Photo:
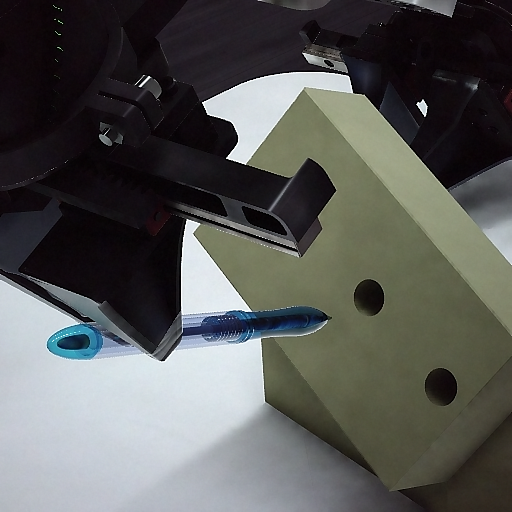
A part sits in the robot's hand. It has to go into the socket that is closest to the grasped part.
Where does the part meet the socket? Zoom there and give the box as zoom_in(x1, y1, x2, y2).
zoom_in(240, 230, 380, 370)
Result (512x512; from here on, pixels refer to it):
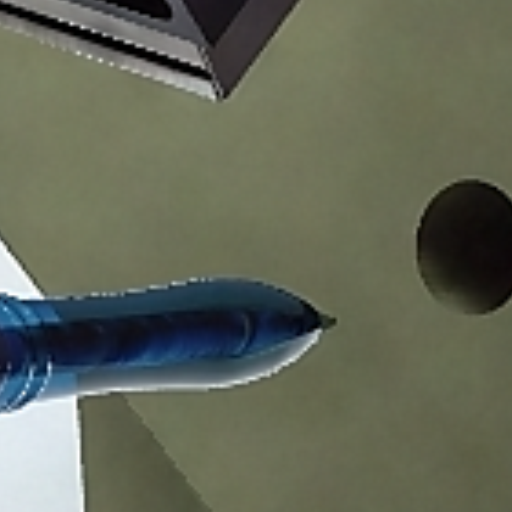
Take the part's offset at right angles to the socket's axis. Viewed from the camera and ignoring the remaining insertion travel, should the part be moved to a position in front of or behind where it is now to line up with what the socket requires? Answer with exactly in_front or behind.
in_front
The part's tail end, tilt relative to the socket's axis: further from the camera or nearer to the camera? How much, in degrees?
nearer, 3 degrees
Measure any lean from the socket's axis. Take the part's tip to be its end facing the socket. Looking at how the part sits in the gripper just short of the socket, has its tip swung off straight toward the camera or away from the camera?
Its tip has swung 3° away from the camera.
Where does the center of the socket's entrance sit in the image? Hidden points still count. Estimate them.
[471, 248]
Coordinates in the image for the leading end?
[335, 321]
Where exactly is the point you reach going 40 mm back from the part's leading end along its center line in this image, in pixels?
[83, 345]
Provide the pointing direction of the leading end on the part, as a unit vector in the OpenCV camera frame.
[0.58, -0.02, 0.81]
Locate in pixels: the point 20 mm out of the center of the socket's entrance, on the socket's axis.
[346, 251]
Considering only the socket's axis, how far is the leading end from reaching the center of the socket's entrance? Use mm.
18.8 mm
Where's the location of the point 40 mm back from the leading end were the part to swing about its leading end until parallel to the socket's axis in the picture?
[64, 331]
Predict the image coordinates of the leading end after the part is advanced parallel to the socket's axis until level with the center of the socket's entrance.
[452, 316]
